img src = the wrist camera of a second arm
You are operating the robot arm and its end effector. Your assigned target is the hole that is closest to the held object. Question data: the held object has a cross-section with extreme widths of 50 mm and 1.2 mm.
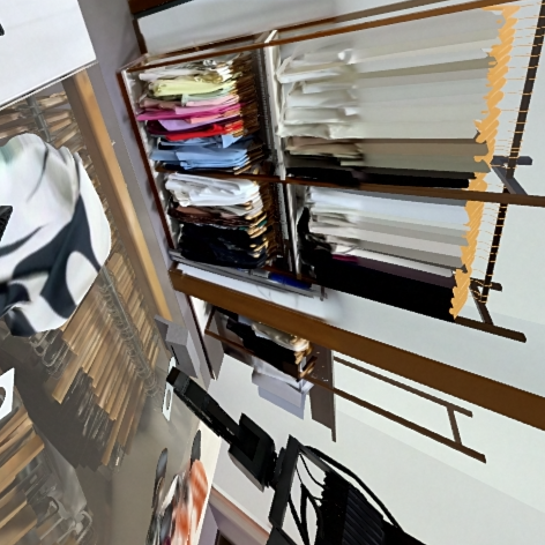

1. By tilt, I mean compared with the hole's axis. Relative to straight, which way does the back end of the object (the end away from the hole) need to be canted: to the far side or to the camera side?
Camera side

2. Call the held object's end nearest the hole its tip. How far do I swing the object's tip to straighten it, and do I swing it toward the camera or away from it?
7.4°, away from the camera

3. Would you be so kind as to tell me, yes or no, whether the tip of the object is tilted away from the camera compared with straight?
No
